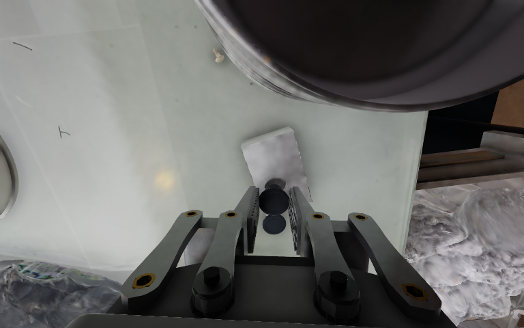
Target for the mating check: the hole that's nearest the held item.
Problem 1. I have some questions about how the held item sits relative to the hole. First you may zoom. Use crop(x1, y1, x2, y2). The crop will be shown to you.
crop(230, 130, 330, 230)
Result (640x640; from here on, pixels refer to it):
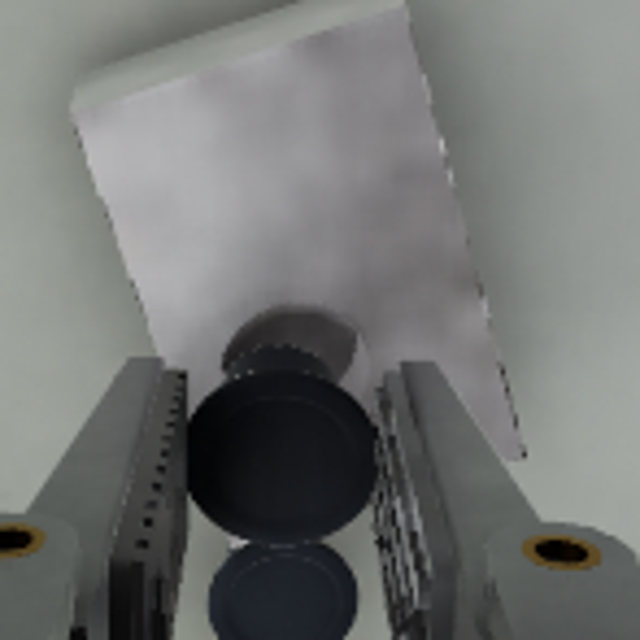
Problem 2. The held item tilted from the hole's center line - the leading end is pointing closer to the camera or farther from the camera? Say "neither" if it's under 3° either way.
neither
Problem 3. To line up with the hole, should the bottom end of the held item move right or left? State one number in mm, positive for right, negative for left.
3
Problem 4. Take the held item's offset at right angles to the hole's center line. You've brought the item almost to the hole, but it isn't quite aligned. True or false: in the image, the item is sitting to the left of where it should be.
True
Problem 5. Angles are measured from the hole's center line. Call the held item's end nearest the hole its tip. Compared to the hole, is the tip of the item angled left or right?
Right.
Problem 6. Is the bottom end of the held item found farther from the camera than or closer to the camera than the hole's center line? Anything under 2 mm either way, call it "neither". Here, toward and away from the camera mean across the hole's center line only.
closer
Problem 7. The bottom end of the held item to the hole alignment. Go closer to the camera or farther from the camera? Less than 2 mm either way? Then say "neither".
farther
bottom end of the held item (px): (279, 397)
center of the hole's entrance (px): (294, 372)
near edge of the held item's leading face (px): (265, 344)
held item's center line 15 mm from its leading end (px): (280, 456)
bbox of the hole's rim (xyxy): [221, 304, 368, 437]
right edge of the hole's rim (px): (367, 353)
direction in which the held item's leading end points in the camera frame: [0.05, -0.36, 0.93]
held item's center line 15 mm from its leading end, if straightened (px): (293, 452)
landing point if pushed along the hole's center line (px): (270, 360)
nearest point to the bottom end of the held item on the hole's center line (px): (305, 409)
